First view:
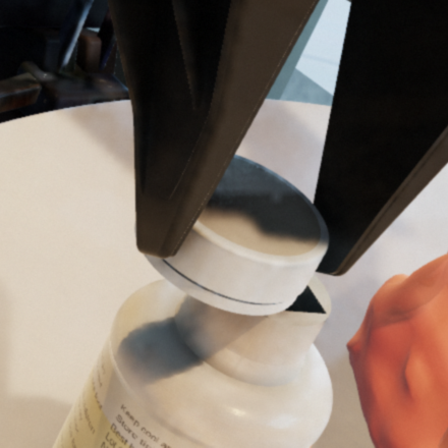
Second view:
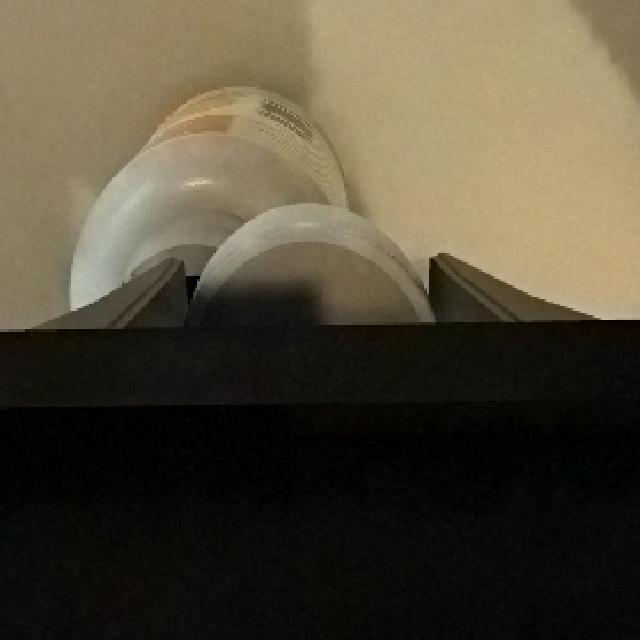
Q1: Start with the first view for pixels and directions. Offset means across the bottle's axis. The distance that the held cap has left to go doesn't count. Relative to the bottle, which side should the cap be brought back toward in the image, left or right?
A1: Right
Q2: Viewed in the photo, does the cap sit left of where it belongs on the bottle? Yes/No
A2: Yes
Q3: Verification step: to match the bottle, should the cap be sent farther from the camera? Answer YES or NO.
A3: YES
